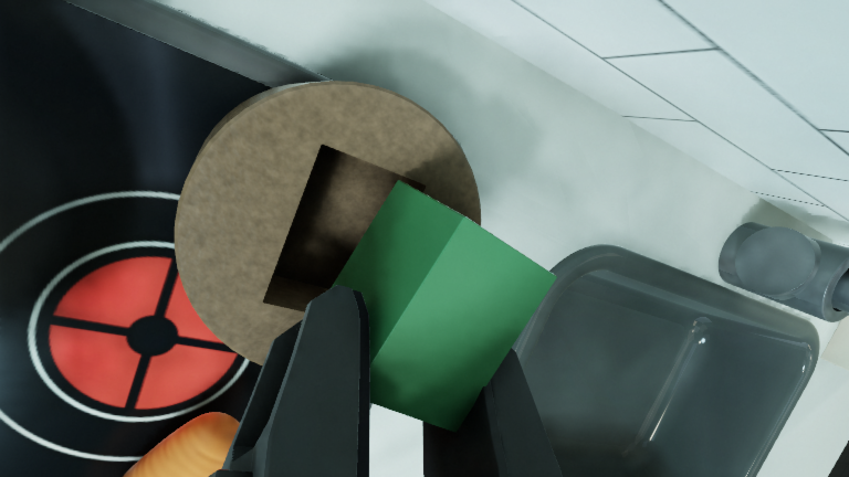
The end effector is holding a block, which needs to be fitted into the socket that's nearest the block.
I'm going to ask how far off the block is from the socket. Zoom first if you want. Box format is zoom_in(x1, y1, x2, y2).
zoom_in(180, 27, 630, 477)
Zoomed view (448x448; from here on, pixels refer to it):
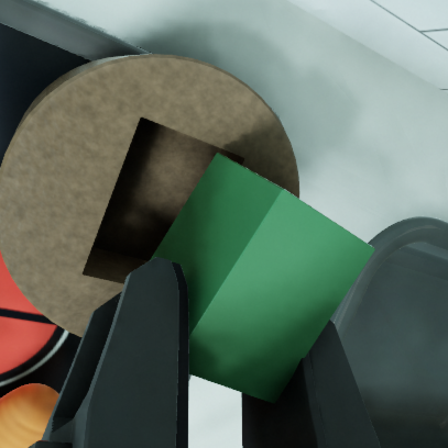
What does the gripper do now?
Turn the block 11° counterclockwise, as seen from its rear end. Shift the block 13 mm left and 8 mm up in the image. Then push it straight in.
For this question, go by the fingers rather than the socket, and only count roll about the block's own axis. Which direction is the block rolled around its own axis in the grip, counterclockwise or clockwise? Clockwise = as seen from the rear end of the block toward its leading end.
clockwise
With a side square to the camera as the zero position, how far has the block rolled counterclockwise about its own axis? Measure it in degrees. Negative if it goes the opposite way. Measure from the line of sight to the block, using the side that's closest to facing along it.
17
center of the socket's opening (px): (166,214)
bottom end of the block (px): (217,239)
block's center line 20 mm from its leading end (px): (246,270)
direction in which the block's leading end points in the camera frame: [-0.37, -0.29, 0.88]
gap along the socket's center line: 2 mm
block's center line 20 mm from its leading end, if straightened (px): (246,269)
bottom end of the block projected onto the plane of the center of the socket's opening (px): (214,236)
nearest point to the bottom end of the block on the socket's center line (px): (167,216)
